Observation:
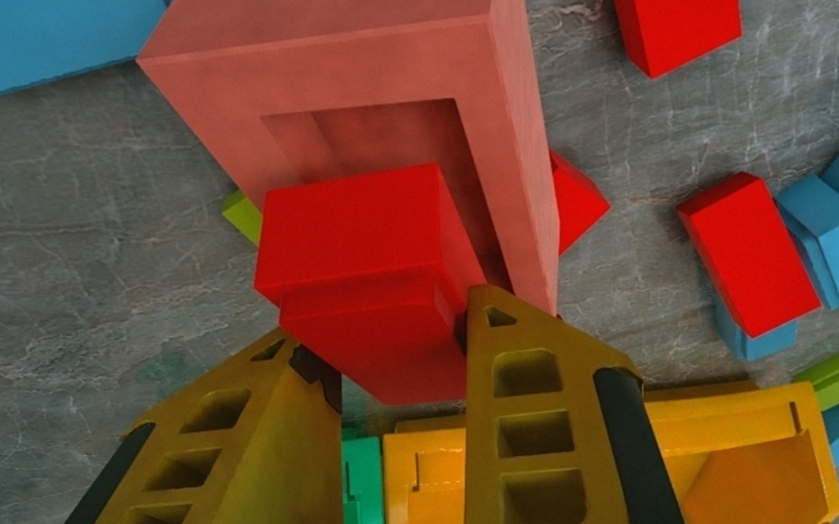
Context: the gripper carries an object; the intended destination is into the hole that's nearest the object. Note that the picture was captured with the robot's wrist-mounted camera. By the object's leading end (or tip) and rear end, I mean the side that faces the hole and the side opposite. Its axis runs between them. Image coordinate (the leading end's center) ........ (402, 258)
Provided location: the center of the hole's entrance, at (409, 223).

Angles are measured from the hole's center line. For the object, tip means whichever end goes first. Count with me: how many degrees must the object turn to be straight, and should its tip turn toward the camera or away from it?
2 degrees, away from the camera.
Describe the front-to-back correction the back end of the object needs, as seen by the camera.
Leaning toward the camera
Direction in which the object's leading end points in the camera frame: [-0.04, -0.87, 0.49]
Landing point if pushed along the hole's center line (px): (407, 233)
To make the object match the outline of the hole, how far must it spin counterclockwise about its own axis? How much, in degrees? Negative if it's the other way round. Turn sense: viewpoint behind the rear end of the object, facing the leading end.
1
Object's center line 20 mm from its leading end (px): (402, 346)
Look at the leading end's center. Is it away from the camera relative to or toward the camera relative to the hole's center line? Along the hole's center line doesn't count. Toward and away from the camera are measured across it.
Away
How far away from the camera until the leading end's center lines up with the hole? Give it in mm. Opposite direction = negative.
-3.7
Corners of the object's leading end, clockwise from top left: (265, 190), (436, 161), (496, 305), (381, 319)
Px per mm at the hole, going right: 4.6
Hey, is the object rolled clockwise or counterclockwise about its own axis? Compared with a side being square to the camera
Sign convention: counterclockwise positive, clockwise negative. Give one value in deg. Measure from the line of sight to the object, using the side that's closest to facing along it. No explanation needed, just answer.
17
